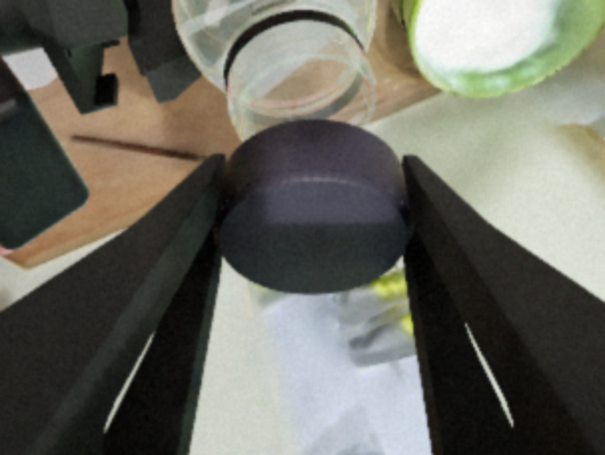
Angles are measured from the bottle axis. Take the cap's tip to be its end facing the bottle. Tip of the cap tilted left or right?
Right
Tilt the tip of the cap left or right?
Left
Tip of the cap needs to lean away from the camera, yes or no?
No
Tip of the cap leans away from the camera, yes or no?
Yes
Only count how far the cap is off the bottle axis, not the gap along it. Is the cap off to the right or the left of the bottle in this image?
The left
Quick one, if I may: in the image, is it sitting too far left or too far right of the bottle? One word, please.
left
